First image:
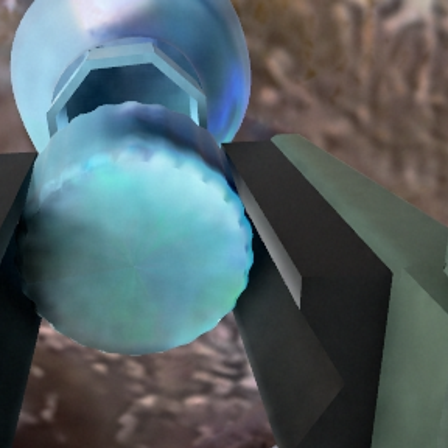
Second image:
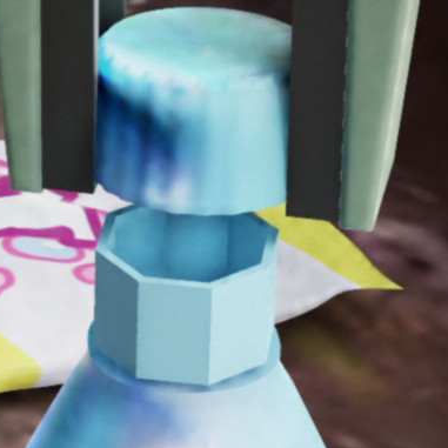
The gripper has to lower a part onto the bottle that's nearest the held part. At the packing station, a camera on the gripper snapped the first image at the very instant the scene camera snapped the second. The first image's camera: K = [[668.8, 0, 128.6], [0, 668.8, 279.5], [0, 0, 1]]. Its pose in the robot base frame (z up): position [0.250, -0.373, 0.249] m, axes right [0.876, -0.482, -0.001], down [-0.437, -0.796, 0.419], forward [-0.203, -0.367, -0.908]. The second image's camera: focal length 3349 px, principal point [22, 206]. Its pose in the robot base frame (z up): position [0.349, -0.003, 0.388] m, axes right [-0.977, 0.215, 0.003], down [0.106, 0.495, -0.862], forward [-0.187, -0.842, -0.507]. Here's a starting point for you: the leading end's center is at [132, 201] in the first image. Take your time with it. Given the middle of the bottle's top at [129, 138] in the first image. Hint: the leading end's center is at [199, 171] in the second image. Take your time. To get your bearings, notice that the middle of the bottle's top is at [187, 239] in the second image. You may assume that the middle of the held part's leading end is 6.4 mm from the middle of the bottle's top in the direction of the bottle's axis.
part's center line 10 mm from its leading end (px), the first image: [133, 231]
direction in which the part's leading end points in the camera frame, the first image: [-0.02, -0.52, 0.85]
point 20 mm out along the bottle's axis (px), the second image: [191, 115]
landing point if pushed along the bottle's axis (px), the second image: [198, 210]
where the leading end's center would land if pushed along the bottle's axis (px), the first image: [131, 189]
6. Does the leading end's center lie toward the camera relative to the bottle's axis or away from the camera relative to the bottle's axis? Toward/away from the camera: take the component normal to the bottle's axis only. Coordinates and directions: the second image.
away
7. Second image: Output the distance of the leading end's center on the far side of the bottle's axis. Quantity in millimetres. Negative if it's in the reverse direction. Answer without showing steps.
8.2
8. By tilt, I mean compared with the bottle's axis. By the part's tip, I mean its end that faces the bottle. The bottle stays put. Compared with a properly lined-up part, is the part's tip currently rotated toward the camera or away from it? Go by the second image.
The tip is rotated 7° toward the camera.
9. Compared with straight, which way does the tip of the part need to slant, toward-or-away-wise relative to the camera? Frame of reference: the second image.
Away from the camera
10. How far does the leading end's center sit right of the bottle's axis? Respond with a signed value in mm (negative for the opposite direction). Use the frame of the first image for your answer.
0.4
